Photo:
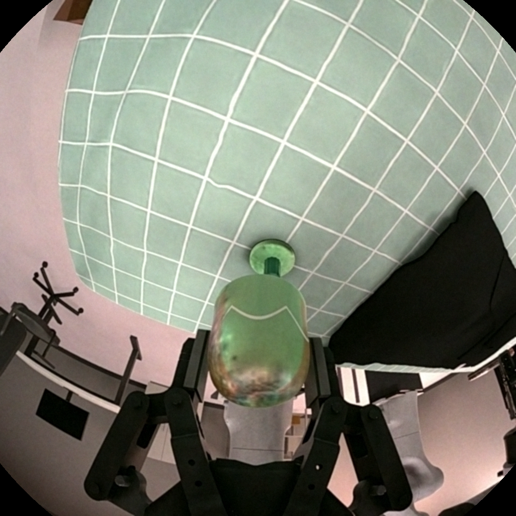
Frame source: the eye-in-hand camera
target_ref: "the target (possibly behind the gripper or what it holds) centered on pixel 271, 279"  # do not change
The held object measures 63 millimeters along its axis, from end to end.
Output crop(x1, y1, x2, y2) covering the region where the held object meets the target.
crop(160, 230, 330, 400)
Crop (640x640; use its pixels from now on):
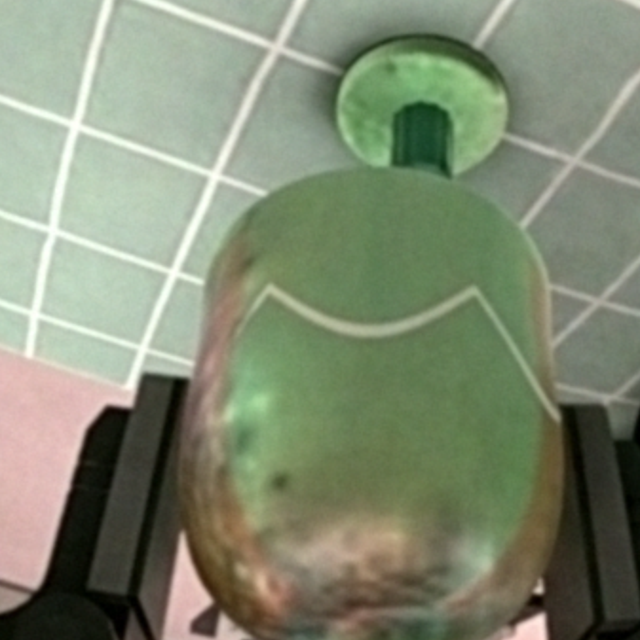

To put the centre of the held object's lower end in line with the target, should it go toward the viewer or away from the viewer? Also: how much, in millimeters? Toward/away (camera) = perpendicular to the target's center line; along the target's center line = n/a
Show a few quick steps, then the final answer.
Leading end at (376, 311), target at (419, 185)
Gap along the axis ≈ 35.9 mm
Pushed straight on, it lands at (386, 168)
Its miss has a component of 15.2 px toward the viewer
Scale that way ≈ 3.44 px/mm
Offset = 15.2 / 3.44 = 4.4 mm
Answer: 4.4 mm away

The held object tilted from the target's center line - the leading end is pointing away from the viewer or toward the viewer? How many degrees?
13 degrees away

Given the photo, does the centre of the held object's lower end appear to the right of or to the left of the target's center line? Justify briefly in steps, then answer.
Leading end at (376, 311), target at (419, 185)
Gap along the axis ≈ 35.9 mm
Pushed straight on, it lands at (386, 168)
Its miss has a component of 34.4 px to the left
Scale that way ≈ 4.87 px/mm
Offset = 34.4 / 4.87 = 7.1 mm
Answer: Left

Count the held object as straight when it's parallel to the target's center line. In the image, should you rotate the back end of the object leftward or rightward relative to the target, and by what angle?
Leftward, 2°
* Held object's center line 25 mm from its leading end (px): (373, 415)
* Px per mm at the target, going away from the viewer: 3.4
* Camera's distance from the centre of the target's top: 17.7 cm
